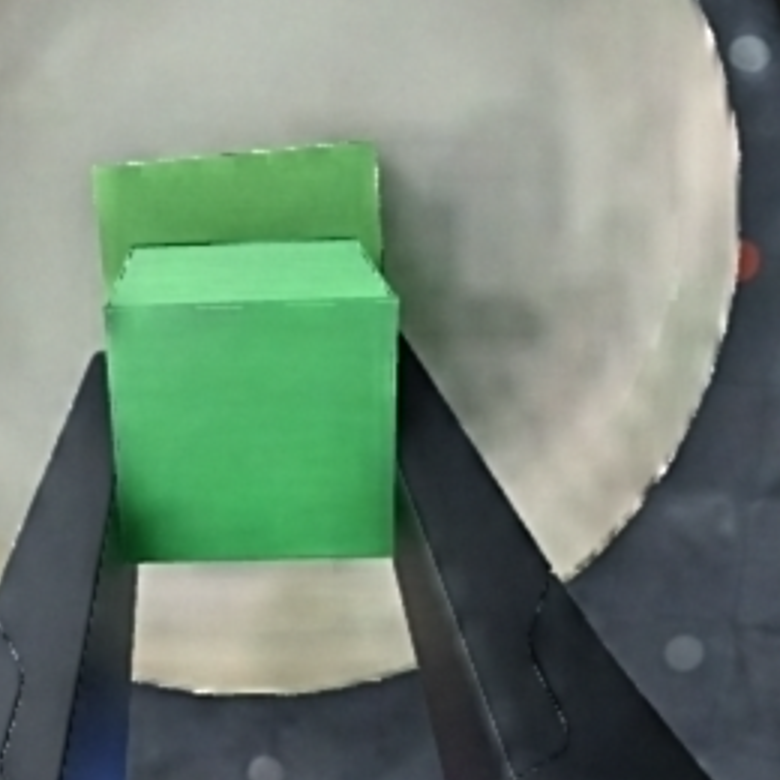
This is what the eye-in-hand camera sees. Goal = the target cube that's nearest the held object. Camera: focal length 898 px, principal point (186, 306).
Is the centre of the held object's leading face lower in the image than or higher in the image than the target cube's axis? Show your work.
Leading end at (246, 346), target cube at (244, 294)
Gap along the axis ≈ 31.9 mm
Pushed straight on, it lands at (245, 318)
Its miss has a component of 24.2 px toward the bottom of the picture
Scale that way ≈ 5.62 px/mm
Offset = 24.2 / 5.62 = 4.3 mm
=> lower
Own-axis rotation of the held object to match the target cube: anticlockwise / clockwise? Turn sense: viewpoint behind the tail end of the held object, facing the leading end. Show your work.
Across its leading end, its midline runs from (137, 349) to (356, 342)
Matched to the target cube, that would run from (137, 355) to (356, 337)
So it's rolled about 3° clockwise
=> anticlockwise
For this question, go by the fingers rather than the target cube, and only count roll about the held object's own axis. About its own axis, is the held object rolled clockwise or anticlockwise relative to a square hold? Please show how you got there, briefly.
Across its leading end, its midline runs from (137, 349) to (356, 342)
Square in the fingers, that would run from (137, 355) to (356, 337)
So it's rolled about 3° clockwise
=> clockwise
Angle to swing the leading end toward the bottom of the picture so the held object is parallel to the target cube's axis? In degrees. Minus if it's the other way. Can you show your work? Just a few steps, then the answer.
Leading end at (246, 346)
30 mm back along its center line: (254, 433)
If it were straight, that would be at (246, 388)
The difference has a component of 45.2 px toward the bottom of the picture
At about 8.98 px/mm, that's 45.2 / 8.98 = 5.0 mm
Its tail end leans asin(5.0 / 30) = 10° that way, so its leading end points toward the top of the picture
=> 10
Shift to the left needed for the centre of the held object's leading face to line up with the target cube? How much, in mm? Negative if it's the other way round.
0.4
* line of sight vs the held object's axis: 19 degrees
